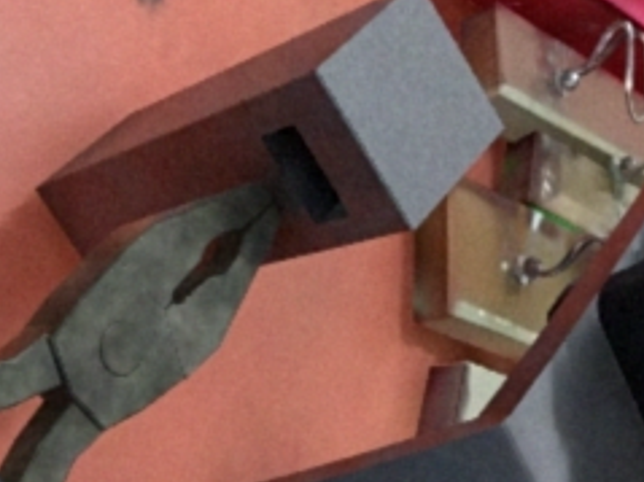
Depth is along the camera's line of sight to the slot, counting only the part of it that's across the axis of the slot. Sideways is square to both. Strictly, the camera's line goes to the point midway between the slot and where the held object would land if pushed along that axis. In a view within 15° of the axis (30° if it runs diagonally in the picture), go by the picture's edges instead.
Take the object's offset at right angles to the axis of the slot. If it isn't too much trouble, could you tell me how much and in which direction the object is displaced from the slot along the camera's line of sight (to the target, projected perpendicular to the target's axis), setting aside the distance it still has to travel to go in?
12.5 mm away from the camera
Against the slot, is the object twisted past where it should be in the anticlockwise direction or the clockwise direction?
clockwise
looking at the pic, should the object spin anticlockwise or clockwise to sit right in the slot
anticlockwise
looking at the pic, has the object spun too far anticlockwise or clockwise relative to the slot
clockwise
